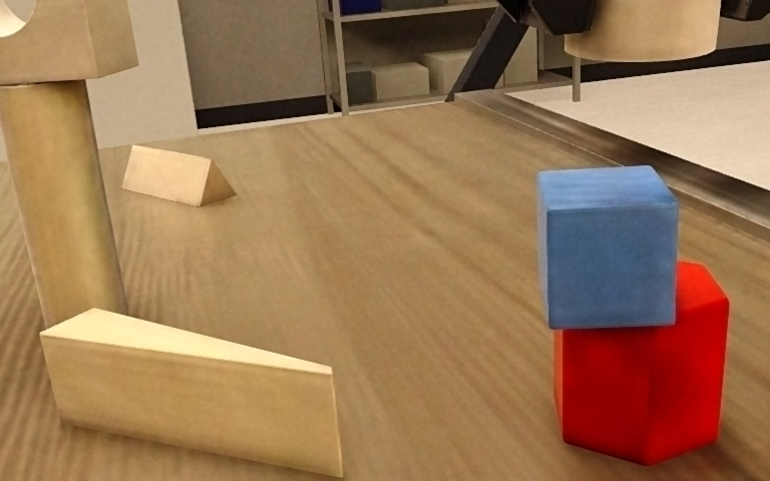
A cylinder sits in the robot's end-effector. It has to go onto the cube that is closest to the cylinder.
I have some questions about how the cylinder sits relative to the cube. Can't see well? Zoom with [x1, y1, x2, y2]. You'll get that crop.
[400, 0, 770, 370]
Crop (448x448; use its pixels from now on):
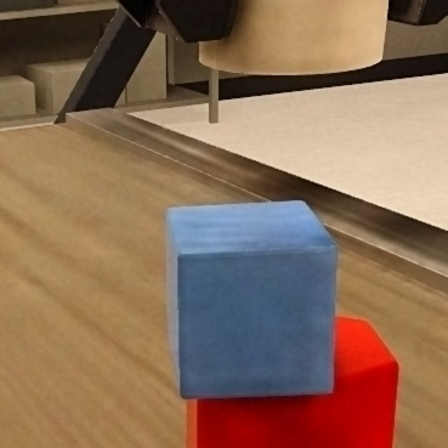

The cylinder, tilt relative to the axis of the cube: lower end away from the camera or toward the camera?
away

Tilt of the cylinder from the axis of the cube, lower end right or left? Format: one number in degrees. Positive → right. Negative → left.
-2

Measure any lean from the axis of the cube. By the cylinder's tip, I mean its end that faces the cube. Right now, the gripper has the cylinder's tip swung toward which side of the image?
Left

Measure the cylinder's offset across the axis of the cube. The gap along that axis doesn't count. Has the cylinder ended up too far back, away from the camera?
No

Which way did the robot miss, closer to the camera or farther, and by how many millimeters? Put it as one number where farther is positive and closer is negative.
-11.3 mm
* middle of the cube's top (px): (245, 223)
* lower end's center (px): (287, 58)
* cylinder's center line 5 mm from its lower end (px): (289, 27)
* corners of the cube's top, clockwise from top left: (163, 205), (305, 198), (343, 244), (177, 252)
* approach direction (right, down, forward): [0.07, 0.94, 0.34]
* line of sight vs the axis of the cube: 73°
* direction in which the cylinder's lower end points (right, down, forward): [0.06, 0.92, 0.38]
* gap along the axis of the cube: 3.17 cm
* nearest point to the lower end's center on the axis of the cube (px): (248, 51)
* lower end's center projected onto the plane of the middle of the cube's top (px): (282, 241)
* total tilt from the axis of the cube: 3°
